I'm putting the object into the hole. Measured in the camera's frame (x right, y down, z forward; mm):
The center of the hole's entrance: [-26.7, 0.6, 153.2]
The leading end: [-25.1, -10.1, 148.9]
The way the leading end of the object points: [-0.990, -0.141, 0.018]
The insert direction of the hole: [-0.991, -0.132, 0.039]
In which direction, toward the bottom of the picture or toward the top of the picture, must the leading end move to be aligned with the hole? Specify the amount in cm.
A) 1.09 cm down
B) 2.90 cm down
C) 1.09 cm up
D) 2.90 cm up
A
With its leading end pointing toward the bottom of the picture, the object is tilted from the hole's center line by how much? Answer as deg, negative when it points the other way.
-0.5
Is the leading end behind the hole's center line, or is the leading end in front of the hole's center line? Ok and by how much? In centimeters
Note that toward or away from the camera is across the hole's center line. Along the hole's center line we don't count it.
0.42 cm in front
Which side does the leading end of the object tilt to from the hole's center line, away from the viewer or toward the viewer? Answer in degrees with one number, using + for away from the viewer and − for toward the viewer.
-1.2
